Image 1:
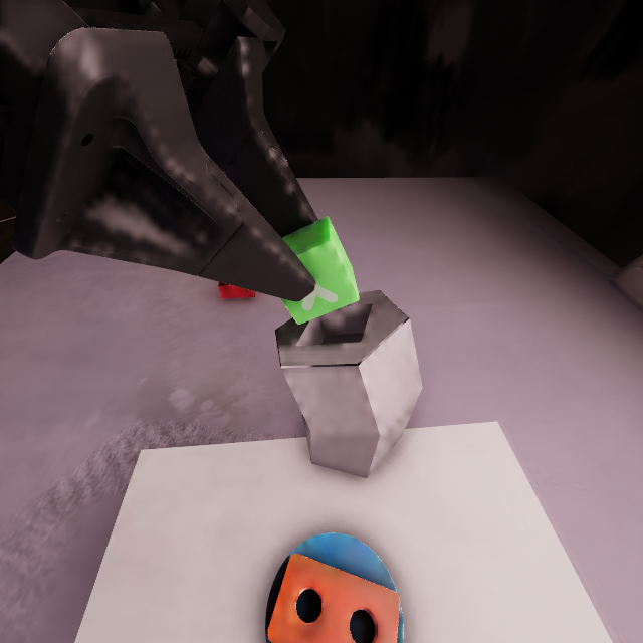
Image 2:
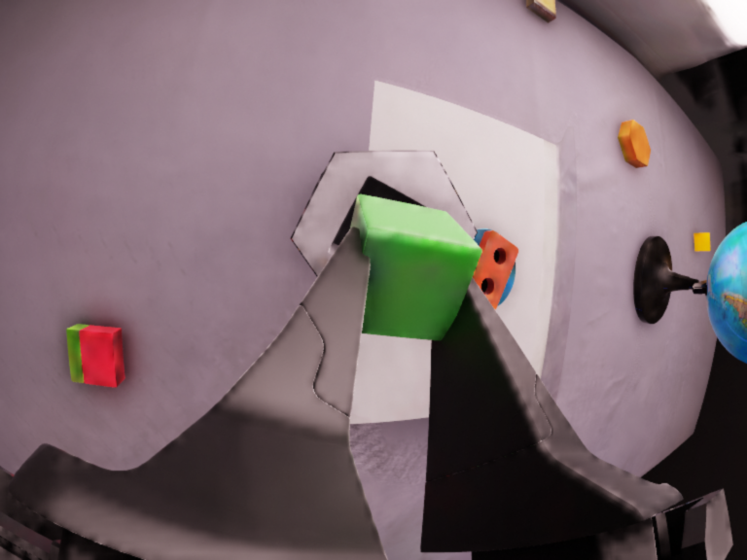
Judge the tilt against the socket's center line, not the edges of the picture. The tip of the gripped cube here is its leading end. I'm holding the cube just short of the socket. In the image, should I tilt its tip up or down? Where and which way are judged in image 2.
Down

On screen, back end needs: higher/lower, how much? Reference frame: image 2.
Higher, 10°

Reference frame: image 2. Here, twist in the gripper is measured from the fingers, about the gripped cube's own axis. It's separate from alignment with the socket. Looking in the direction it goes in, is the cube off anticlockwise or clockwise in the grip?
anticlockwise

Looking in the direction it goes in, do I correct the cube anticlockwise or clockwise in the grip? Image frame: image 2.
clockwise

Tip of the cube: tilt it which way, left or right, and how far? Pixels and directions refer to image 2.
4° to the right

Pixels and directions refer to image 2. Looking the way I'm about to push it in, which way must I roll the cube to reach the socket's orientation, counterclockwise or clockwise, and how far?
Clockwise, 16°.

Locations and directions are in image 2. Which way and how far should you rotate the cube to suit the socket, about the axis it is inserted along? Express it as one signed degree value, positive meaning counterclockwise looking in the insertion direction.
-16°
